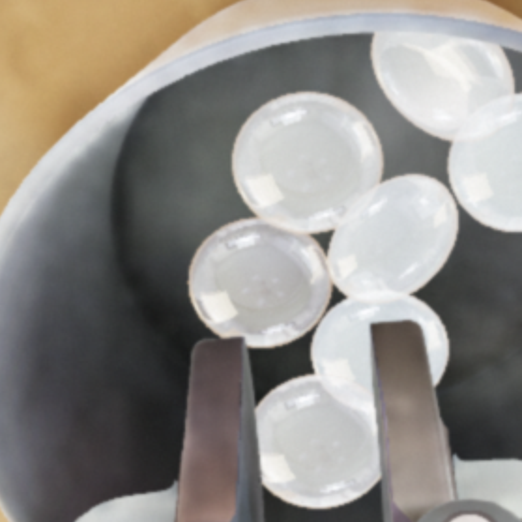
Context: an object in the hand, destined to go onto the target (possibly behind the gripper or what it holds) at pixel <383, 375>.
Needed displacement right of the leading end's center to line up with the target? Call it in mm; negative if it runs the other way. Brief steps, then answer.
Leading end at x=319, y=428, target at x=383, y=375
Gap along the axis ≈ 6.5 mm
Pushed straight on, it lands at x=317, y=399
Its miss has a component of 67.2 px left
Scale that way ≈ 7.32 px/mm
Offset = 67.2 / 7.32 = 9.2 mm
Answer: 9.2
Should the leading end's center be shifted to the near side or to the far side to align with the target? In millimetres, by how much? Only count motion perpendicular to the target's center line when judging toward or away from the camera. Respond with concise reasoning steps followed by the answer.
Leading end at x=319, y=428, target at x=383, y=375
Gap along the axis ≈ 6.5 mm
Pushed straight on, it lands at x=317, y=399
Its miss has a component of 18.8 px to the far side
Scale that way ≈ 5.94 px/mm
Offset = 18.8 / 5.94 = 3.2 mm
Answer: 3.2 mm to the near side
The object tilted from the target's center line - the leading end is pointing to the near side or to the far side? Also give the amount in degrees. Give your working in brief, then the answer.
Leading end at x=319, y=428
10 mm back along its center line: x=321, y=468
If it were straight, that would be at x=321, y=476
The difference has a component of 7.3 px to the near side
At about 6.15 px/mm, that's 7.3 / 6.15 = 1.2 mm
Its tail end leans asin(1.2 / 10) = 7° that way, so its leading end points to the far side
Answer: 7° to the far side
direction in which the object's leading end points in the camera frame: [-0.07, -0.43, 0.90]
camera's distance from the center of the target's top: 18.8 cm
